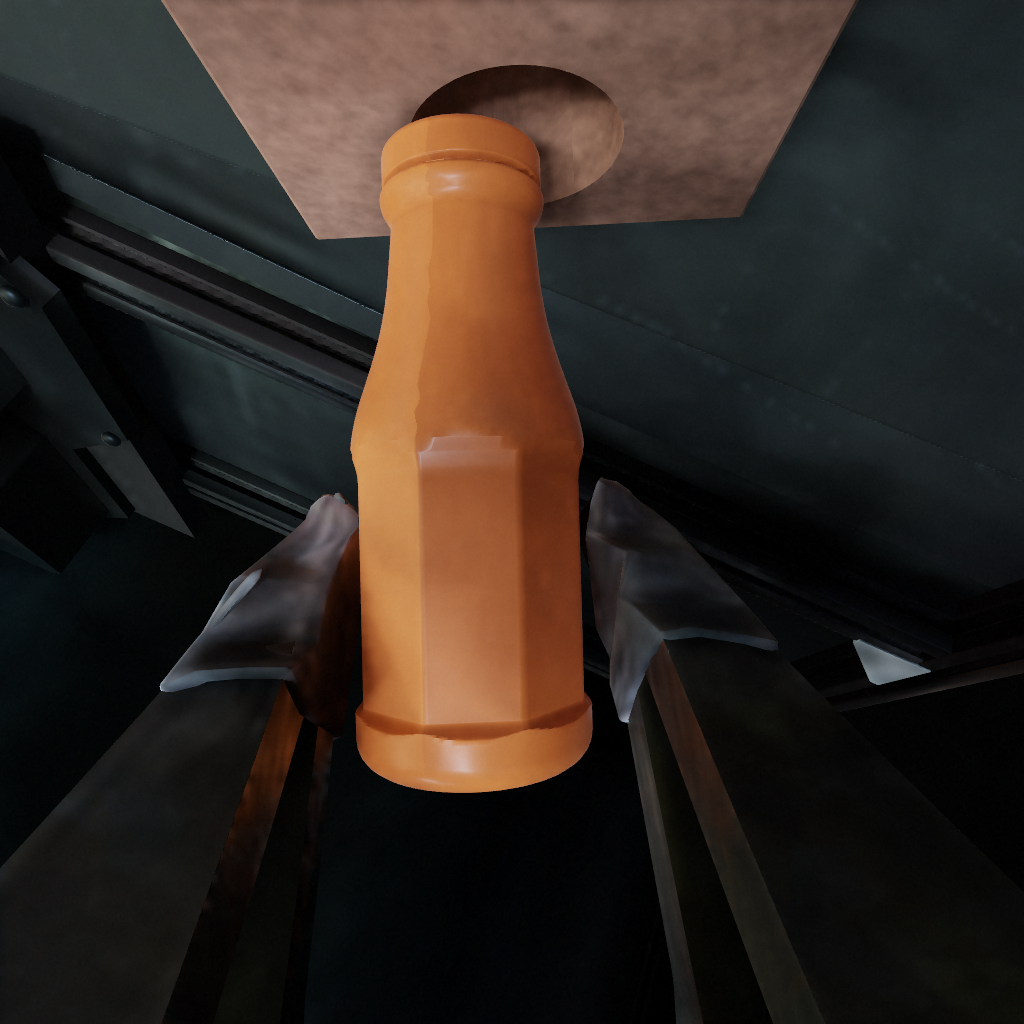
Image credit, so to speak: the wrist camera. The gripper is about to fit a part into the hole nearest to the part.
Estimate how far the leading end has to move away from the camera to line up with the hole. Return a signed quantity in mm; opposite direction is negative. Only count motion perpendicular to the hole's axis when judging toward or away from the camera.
3
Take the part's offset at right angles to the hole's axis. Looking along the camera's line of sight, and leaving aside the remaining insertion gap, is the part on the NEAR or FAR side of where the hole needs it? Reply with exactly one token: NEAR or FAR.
NEAR
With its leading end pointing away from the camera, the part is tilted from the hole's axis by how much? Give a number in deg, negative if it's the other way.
-6
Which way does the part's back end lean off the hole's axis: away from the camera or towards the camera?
away
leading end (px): (461,157)
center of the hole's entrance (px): (515,146)
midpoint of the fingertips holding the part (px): (471,501)
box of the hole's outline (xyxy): [407, 65, 623, 206]
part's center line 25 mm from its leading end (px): (466,352)
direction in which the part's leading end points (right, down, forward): [-0.03, -1.00, 0.01]
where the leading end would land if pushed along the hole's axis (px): (460,132)
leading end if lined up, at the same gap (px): (516,170)
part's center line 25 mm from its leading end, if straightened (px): (465,346)
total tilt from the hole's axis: 6°
